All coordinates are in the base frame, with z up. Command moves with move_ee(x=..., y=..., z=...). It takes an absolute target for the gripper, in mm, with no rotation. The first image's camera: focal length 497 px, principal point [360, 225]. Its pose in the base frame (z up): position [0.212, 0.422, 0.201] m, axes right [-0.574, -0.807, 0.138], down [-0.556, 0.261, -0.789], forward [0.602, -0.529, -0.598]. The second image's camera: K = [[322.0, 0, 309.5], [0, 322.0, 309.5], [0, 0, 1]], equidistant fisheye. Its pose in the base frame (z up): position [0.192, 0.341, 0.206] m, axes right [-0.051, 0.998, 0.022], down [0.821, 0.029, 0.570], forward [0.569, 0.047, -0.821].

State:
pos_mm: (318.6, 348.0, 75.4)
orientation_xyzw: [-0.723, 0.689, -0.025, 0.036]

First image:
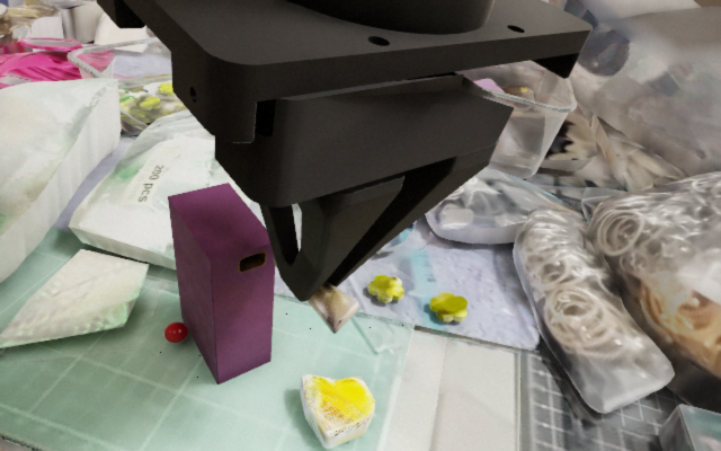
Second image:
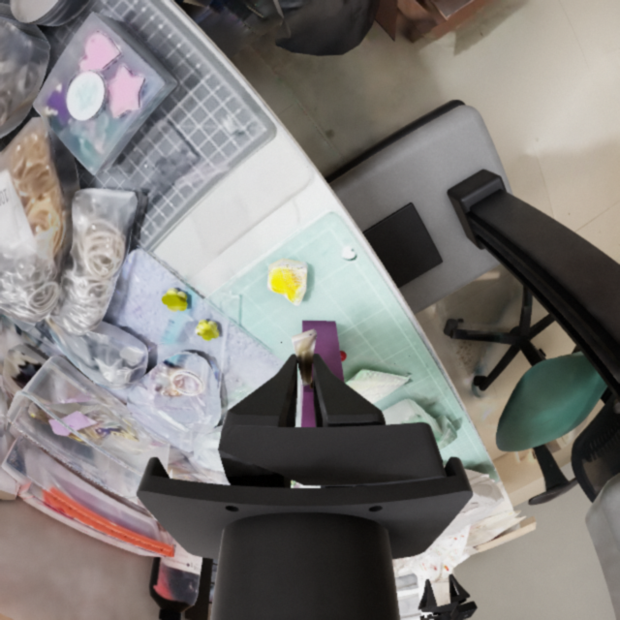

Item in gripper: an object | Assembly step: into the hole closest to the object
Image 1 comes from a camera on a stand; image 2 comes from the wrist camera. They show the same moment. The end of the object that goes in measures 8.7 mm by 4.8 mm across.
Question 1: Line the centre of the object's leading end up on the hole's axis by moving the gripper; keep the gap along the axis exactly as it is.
move_ee(x=318.6, y=356.3, z=72.2)
